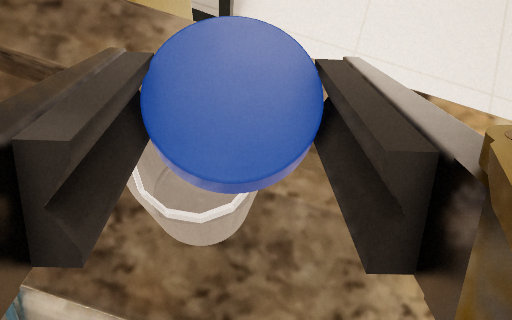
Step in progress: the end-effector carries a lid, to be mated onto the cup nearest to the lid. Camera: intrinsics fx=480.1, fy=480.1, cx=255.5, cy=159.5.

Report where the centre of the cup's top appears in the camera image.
[195, 153]
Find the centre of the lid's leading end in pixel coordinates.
[232, 110]
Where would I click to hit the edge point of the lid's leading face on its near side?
[237, 193]
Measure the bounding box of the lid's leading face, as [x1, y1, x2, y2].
[146, 36, 317, 193]
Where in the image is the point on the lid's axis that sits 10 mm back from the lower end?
[232, 94]
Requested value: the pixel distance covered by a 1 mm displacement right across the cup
3.4
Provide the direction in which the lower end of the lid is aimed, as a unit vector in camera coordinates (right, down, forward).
[-0.05, 0.30, 0.95]
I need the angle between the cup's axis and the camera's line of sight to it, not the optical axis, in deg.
20 deg
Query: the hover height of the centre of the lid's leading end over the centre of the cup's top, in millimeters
19.5 mm
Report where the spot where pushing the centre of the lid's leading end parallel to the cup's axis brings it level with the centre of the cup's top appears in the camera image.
[231, 137]
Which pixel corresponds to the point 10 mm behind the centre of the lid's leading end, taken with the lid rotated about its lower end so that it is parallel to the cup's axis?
[233, 93]
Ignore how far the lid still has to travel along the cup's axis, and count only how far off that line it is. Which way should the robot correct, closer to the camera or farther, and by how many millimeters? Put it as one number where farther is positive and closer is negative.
-4.7 mm
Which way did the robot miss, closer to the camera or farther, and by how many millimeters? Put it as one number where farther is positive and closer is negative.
+4.7 mm
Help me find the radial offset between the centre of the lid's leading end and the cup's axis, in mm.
11.9 mm
